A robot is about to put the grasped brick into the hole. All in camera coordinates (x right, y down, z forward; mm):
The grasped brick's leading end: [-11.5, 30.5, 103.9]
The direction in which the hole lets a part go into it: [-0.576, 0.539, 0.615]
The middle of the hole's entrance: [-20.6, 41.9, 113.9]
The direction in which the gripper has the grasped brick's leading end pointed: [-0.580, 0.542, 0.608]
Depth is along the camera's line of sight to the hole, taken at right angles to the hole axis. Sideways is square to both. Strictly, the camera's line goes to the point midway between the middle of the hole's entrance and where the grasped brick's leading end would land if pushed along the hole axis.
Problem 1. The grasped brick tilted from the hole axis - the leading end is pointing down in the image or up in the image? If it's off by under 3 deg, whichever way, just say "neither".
neither
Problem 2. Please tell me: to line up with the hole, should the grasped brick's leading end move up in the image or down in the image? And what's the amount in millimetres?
2.2 mm down
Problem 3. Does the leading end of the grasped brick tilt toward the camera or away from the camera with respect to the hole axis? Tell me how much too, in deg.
0.5 deg toward
